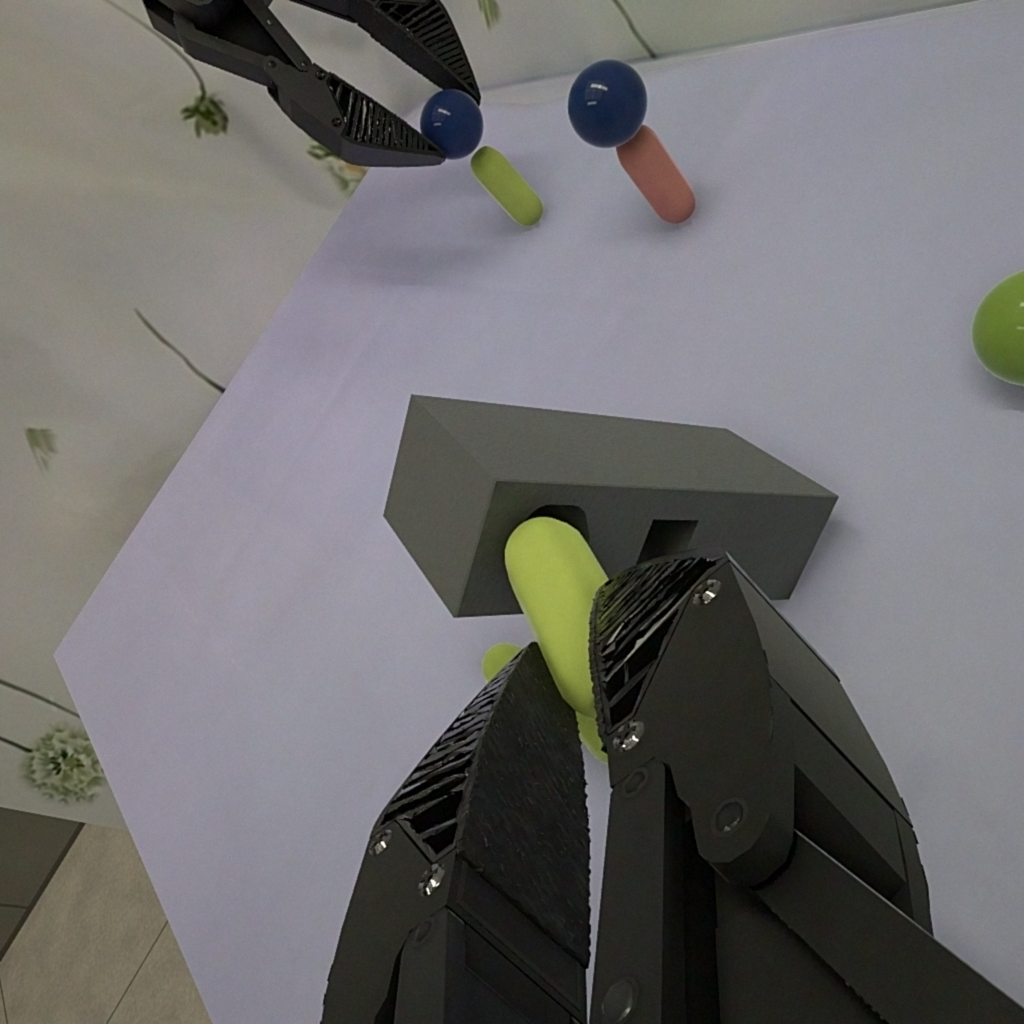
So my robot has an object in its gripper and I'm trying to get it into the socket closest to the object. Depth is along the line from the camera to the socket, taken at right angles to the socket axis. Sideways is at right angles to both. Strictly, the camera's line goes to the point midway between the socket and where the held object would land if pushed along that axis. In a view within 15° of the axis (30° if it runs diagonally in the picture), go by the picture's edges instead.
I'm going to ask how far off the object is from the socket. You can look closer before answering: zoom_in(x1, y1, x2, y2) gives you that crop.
zoom_in(410, 420, 670, 680)
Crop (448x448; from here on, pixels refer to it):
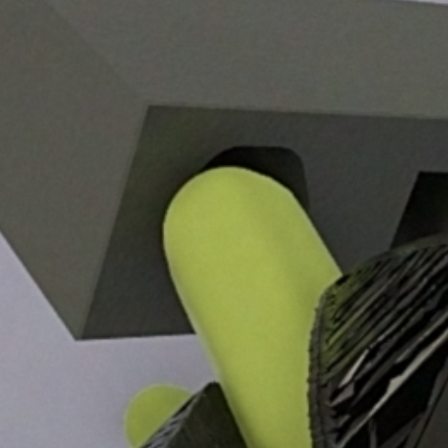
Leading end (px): [214, 204]
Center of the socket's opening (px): [238, 218]
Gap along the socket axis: 3.1 mm
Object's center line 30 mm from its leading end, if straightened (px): [328, 323]
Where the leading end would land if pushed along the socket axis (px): [204, 193]
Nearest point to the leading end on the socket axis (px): [248, 228]
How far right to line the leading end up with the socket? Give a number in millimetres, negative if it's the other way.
1.1
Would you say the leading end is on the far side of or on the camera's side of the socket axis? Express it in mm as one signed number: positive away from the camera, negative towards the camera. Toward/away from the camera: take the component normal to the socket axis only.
-8.4
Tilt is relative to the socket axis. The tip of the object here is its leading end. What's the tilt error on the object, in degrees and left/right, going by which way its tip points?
11° right
